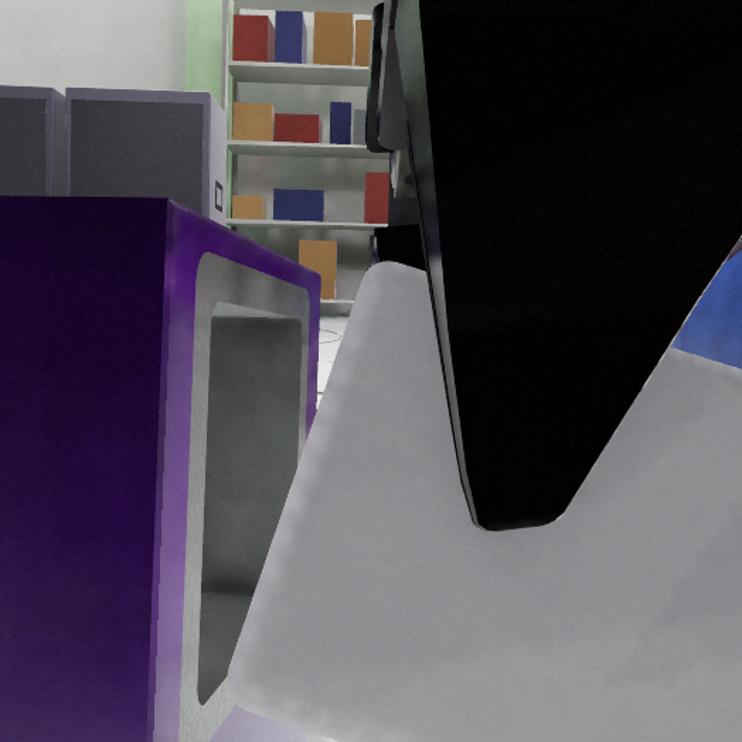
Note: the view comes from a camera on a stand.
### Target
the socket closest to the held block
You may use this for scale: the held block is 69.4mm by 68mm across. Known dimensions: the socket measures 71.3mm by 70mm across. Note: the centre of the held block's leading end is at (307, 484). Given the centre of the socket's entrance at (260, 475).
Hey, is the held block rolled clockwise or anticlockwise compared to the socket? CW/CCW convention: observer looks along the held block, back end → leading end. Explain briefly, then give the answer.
Across its leading end, its midline runs from (245, 670) to (362, 320)
Matched to the socket, that would run from (253, 656) to (361, 311)
So it's rolled about 17° clockwise
Final answer: Clockwise
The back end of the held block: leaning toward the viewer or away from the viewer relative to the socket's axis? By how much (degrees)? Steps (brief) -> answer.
If it were straight, the held block would be seen about 78° from end-on
It's seen about 86° from end-on
Its back end leans 86 - 78 = 8° away from the viewer, so its leading end points toward the viewer
Final answer: 8 deg away
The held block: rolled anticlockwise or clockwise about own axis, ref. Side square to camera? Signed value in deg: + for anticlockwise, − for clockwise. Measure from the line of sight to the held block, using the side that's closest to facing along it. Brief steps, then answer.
Across its leading end, its midline runs from (245, 670) to (362, 320)
Square to the camera, that would run from (247, 667) to (363, 316)
So it's rolled about 6° clockwise
Final answer: -6
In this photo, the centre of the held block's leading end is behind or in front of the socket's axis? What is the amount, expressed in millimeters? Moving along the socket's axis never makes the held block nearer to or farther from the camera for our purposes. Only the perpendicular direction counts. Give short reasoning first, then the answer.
Leading end at (307, 484), socket at (260, 475)
Gap along the axis ≈ 15.2 mm
Pushed straight in, it lands at (226, 480)
Its miss has a component of 33.5 px toward the viewer
Scale that way ≈ 1.4 px/mm
Offset = 33.5 / 1.4 = 23.9 mm
Final answer: 23.9 mm in front
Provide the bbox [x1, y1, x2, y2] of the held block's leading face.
[216, 254, 368, 695]
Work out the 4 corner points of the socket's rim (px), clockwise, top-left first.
(211, 299), (302, 318), (293, 593), (196, 714)
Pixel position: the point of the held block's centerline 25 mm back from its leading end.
(439, 526)
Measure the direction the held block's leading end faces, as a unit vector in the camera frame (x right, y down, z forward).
[-0.95, -0.30, 0.03]
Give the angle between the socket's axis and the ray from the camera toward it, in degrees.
75
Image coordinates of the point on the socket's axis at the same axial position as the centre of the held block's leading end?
(331, 479)
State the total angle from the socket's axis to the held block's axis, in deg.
16
